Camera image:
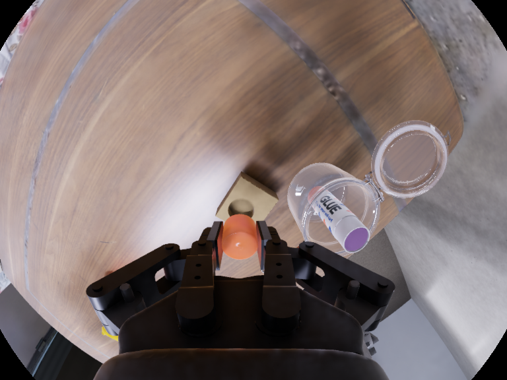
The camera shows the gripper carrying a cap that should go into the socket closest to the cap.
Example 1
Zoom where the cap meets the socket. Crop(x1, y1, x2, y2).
crop(160, 140, 280, 260)
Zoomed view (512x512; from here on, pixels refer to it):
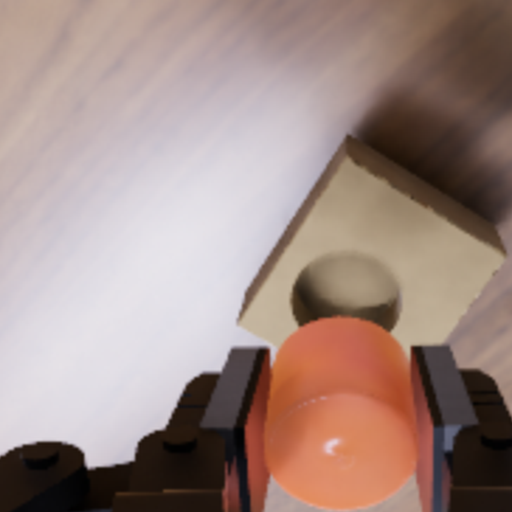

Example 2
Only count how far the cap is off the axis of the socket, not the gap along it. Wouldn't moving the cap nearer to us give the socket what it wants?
No

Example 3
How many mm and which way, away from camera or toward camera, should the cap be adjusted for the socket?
8.0 mm away from the camera.

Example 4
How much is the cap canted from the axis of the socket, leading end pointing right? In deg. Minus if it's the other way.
-1

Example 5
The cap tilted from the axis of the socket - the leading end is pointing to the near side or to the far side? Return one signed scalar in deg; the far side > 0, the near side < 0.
-1

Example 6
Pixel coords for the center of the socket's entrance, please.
x=346, y=302

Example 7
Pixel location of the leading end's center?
x=341, y=378

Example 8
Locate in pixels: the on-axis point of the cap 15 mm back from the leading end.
x=341, y=422

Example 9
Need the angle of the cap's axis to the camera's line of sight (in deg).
32°

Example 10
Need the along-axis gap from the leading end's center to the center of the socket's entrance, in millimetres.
51.5 mm

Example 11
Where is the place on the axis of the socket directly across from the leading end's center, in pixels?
x=343, y=412

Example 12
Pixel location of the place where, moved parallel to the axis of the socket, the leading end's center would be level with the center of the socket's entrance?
x=344, y=273
